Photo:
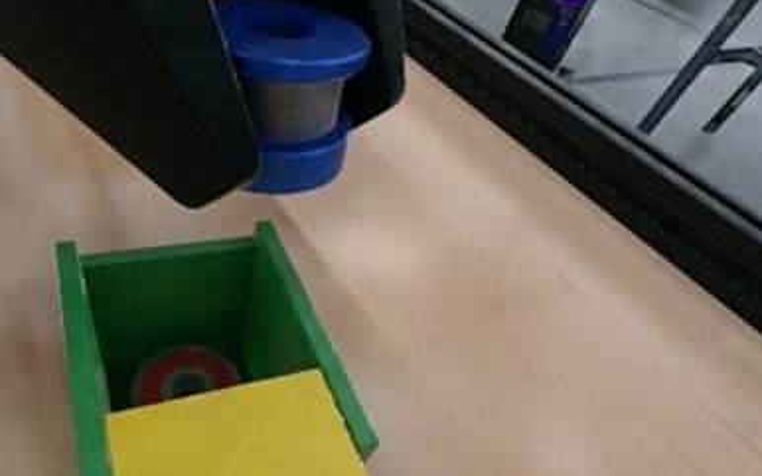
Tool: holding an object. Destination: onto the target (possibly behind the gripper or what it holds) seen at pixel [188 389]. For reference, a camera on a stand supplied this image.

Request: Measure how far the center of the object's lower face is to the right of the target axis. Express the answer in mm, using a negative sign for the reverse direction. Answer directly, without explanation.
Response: 7.5
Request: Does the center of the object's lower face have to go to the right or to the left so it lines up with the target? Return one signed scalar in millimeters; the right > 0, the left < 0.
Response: -7.5
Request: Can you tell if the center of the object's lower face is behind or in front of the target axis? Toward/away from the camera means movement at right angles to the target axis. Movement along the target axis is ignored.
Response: Behind
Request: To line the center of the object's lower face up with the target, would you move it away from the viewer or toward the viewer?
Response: Toward
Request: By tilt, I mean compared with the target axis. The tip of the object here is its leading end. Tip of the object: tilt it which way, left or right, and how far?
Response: 2° to the left
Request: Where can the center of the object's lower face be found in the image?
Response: [263, 151]
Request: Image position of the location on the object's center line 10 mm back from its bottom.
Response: [272, 66]
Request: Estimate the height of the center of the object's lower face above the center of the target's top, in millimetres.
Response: 39.1
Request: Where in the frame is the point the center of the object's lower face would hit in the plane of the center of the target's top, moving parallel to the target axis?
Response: [236, 337]
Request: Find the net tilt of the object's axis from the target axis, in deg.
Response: 5
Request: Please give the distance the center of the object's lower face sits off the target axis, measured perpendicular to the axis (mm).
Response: 13.9
